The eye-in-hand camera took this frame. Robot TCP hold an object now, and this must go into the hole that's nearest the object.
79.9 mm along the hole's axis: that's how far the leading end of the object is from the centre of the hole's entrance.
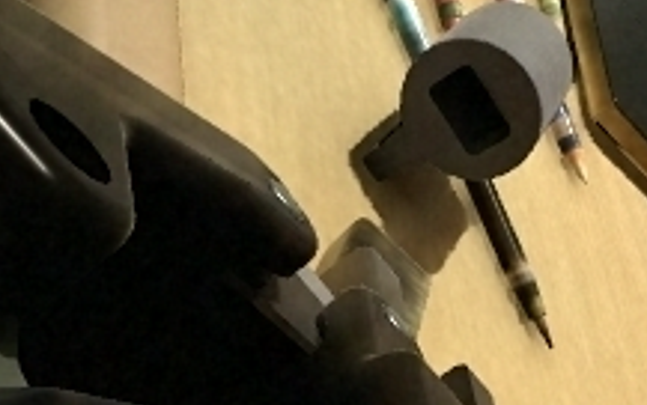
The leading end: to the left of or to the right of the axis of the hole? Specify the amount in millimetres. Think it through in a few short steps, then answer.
Leading end at (379, 264), hole at (469, 111)
Gap along the axis ≈ 79.9 mm
Pushed straight in, it lands at (482, 133)
Its miss has a component of 12.7 px to the right
Scale that way ≈ 4.0 px/mm
Offset = 12.7 / 4.0 = 3.2 mm
=> Right, 3.2 mm

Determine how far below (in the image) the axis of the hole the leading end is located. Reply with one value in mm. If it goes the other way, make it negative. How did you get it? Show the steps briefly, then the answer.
Leading end at (379, 264), hole at (469, 111)
Gap along the axis ≈ 79.9 mm
Pushed straight in, it lands at (482, 133)
Its miss has a component of 21.4 px toward the bottom of the picture
Scale that way ≈ 3.97 px/mm
Offset = 21.4 / 3.97 = 5.4 mm
=> +5.4

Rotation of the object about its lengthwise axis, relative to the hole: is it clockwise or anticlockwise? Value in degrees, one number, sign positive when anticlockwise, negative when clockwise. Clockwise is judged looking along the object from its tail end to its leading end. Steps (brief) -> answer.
Across its leading end, its midline runs from (343, 230) to (415, 298)
Matched to the hole, that would run from (350, 225) to (408, 303)
So it's rolled about 11° anticlockwise
=> +11

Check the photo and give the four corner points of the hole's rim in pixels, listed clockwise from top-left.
(425, 89), (468, 62), (514, 133), (471, 158)

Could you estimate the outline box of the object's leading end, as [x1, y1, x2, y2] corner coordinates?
[323, 210, 436, 316]

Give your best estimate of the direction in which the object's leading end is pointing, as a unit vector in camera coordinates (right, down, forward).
[0.03, -0.39, 0.92]
